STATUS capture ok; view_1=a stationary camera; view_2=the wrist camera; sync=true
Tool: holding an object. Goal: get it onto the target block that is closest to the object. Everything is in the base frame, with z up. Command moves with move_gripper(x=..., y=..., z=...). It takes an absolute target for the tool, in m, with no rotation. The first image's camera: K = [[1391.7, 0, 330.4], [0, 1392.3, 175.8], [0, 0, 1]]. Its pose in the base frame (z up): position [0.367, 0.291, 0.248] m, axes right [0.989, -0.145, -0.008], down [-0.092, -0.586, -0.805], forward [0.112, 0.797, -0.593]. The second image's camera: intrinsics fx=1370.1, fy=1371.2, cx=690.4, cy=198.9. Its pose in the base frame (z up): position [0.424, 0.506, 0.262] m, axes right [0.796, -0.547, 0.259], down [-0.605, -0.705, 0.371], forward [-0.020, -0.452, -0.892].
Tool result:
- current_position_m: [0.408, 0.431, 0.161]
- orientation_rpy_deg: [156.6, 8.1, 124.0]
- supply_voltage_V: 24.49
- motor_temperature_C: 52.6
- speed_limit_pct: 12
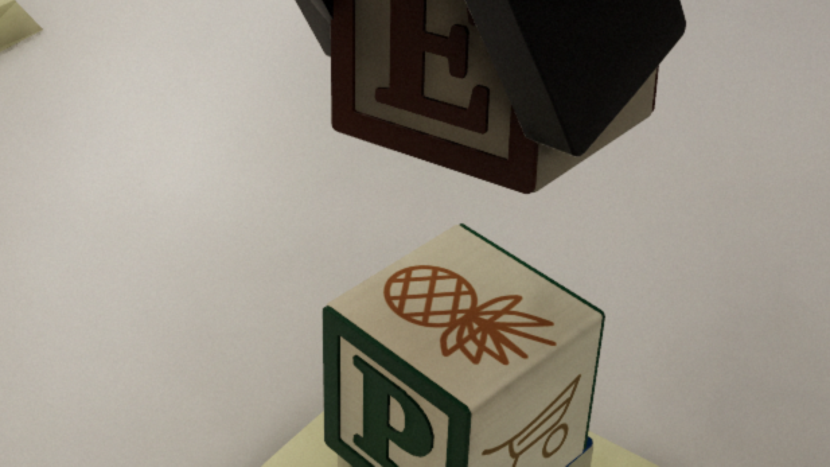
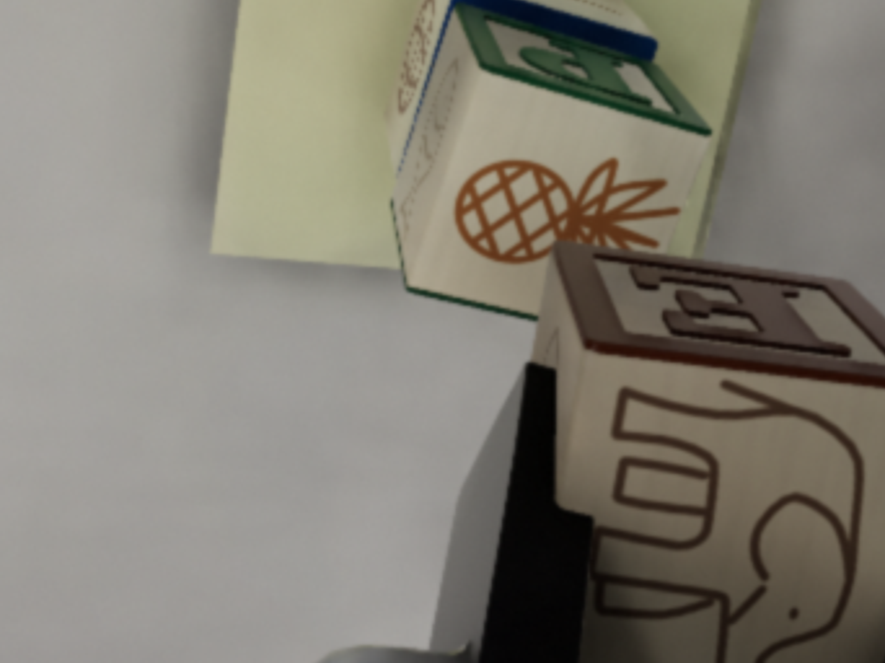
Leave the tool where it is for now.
move_gripper(x=0.408, y=0.431, z=0.161)
